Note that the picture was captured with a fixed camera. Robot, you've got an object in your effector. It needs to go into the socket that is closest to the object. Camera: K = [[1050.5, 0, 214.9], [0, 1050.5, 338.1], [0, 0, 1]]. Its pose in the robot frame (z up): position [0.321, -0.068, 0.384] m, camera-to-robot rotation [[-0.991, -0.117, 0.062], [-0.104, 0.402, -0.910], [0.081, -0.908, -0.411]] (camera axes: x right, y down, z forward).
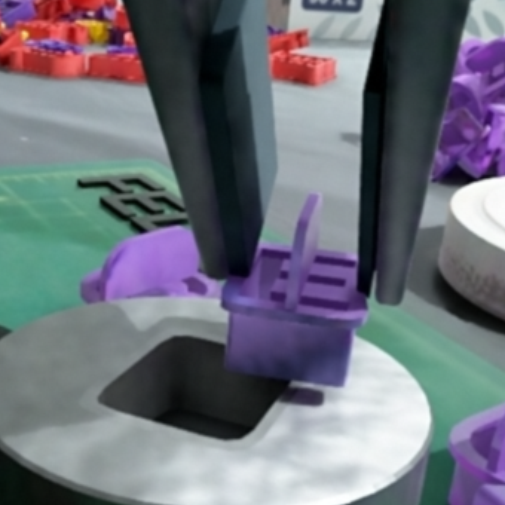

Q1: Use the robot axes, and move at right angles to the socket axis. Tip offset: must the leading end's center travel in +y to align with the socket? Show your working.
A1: Move right ≈ -13.3 mm, along [-1.00, -0.03, 0.00]
Move away from the camera ≈ -8.5 mm, along [0.03, -1.00, 0.00]
y: -13.3 × -0.03 + -8.5 × -1.0 = 8.9 mm
Answer: yes
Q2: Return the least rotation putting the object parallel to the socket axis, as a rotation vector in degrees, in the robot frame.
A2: [1, -1, 0]
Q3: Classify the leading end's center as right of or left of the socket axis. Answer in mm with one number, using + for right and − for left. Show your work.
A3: Leading end at (294, 346), socket at (203, 382)
Gap along the axis ≈ 3.8 mm
Pushed straight in, it lands at (292, 367)
Its miss has a component of 86.0 px right
Scale that way ≈ 6.49 px/mm
Offset = 86.0 / 6.49 = 13.3 mm
Answer: 13.3
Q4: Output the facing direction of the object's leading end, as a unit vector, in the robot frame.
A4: [-0.01, -0.01, -1.00]
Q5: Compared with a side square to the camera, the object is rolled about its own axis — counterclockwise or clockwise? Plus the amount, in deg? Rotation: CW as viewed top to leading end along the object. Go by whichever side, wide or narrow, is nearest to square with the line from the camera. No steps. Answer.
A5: 5 deg clockwise
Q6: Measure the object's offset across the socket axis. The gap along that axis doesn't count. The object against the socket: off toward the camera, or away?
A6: away
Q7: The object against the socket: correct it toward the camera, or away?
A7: toward the camera
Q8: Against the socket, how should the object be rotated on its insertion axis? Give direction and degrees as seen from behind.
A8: Clockwise 11°
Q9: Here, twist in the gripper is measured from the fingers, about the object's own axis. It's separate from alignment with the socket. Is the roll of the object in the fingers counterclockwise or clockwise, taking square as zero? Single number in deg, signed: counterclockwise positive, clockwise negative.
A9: 3
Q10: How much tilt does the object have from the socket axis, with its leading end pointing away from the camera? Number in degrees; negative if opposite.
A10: 1
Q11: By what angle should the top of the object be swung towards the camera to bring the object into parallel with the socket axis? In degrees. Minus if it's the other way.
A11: -1
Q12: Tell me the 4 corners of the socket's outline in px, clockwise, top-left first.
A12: (86, 402), (174, 331), (309, 365), (239, 446)
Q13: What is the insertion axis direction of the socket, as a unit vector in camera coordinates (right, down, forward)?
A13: [-0.08, 0.91, 0.41]
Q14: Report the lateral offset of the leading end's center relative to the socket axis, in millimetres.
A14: 15.7
